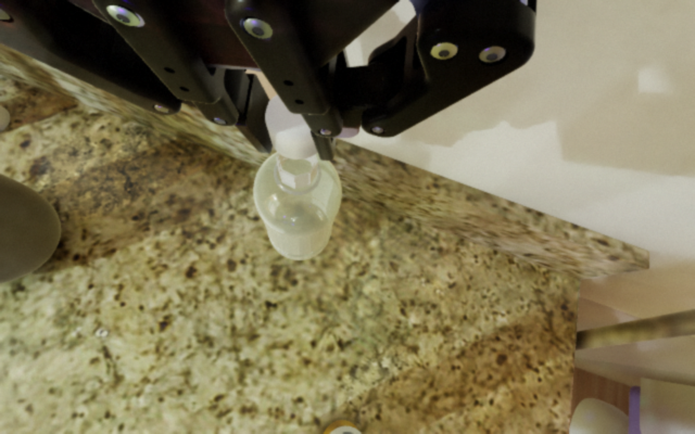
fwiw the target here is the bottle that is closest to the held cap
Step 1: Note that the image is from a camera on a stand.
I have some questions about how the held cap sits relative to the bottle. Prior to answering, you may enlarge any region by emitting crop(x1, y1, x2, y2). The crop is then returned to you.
crop(230, 90, 340, 200)
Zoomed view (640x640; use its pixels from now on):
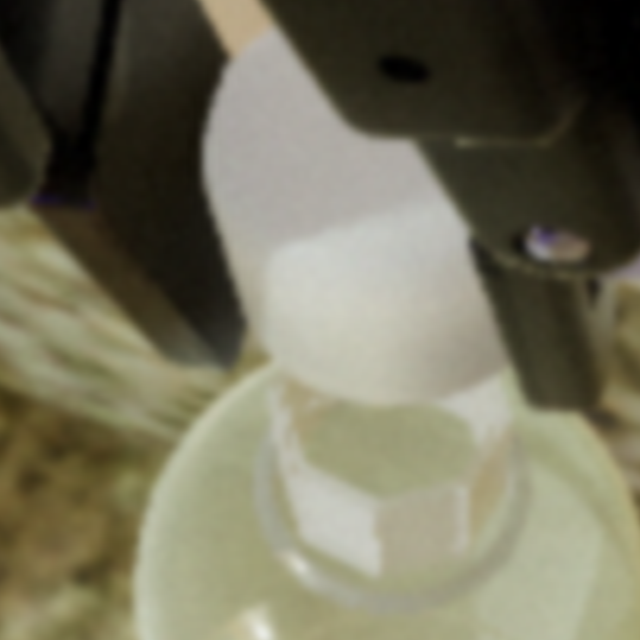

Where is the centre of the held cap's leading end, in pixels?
(400, 270)

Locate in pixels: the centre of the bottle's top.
(390, 402)

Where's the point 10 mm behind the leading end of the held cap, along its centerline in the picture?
(385, 195)

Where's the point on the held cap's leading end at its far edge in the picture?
(397, 141)

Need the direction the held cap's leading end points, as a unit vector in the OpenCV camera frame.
[-0.02, 0.38, 0.93]

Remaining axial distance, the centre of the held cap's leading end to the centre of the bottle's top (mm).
13.7 mm

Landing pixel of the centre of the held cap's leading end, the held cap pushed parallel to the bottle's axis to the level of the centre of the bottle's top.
(402, 348)

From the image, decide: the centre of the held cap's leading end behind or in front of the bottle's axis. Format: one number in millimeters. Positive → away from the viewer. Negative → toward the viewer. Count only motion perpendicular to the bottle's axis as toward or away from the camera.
5.6

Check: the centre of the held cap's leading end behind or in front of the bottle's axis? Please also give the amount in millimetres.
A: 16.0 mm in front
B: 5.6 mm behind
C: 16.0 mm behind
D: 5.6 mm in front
B

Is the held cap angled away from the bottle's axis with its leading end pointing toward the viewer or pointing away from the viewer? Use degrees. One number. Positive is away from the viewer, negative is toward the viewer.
-5

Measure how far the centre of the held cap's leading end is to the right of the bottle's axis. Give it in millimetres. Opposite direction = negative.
1.3

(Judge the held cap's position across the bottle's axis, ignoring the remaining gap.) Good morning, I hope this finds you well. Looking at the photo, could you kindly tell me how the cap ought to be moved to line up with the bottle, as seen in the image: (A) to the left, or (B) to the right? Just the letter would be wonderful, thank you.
A
